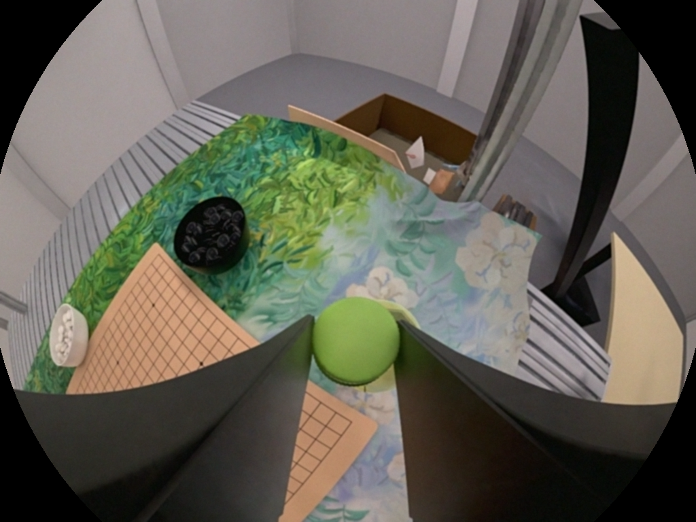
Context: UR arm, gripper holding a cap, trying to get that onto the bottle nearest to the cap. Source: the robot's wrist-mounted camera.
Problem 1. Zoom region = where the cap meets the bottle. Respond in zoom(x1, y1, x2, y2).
zoom(250, 210, 450, 410)
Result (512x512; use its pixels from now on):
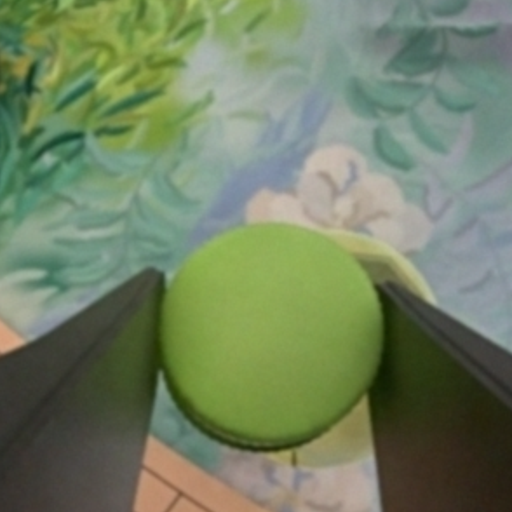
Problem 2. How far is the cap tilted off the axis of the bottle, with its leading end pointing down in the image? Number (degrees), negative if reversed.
1
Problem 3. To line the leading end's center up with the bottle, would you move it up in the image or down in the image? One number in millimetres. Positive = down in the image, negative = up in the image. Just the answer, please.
-7.5
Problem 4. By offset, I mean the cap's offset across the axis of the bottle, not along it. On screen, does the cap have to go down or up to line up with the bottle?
Up
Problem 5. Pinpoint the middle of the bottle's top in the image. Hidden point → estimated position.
x=359, y=316
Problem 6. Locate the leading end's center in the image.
x=264, y=348
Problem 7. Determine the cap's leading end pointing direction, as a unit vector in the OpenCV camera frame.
[-0.04, 0.45, 0.89]
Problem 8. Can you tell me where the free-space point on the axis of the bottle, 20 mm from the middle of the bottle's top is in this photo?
x=382, y=295
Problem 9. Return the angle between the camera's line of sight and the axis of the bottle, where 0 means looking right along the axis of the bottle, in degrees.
14
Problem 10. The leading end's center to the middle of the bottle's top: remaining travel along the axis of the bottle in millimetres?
Unclear when looking along the axis: probably 10 to 23 mm. A side view would help.
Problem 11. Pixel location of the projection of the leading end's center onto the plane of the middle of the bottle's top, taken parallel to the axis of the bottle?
x=261, y=358
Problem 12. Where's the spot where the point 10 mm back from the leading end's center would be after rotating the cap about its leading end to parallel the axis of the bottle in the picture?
x=266, y=340
